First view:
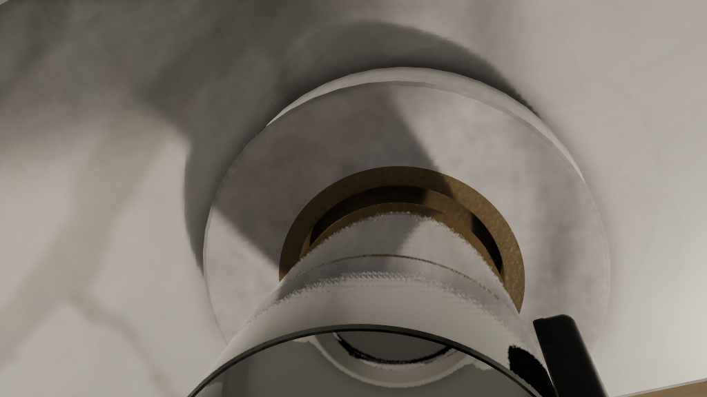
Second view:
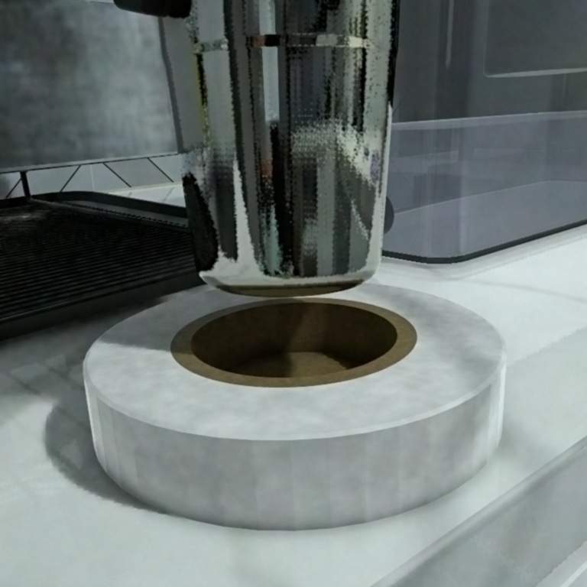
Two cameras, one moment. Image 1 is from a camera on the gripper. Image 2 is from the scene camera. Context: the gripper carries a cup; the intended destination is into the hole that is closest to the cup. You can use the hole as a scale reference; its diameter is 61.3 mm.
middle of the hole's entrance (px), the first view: (399, 283)
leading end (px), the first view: (398, 291)
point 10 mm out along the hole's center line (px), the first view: (396, 298)
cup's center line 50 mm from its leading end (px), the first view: (387, 383)
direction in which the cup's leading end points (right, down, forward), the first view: [0.10, -0.27, 0.96]
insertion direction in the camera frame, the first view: [0.14, -0.33, 0.93]
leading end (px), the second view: (289, 282)
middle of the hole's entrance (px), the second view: (293, 334)
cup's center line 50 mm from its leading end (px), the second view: (283, 106)
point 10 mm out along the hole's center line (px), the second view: (292, 301)
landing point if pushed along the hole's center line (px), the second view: (291, 328)
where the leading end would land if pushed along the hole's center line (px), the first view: (402, 269)

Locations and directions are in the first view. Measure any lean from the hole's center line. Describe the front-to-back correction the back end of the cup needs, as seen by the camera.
Leaning away from the camera

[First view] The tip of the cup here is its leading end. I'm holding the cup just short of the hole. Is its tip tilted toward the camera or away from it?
Away from the camera.

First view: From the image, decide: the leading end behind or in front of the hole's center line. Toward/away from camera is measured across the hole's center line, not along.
in front

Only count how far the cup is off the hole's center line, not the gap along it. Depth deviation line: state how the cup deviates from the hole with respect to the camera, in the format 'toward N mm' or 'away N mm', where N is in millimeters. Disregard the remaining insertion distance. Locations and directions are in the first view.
toward 4.7 mm

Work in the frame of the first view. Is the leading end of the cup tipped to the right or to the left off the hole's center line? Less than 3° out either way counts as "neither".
neither

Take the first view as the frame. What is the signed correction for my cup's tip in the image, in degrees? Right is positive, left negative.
1.6°
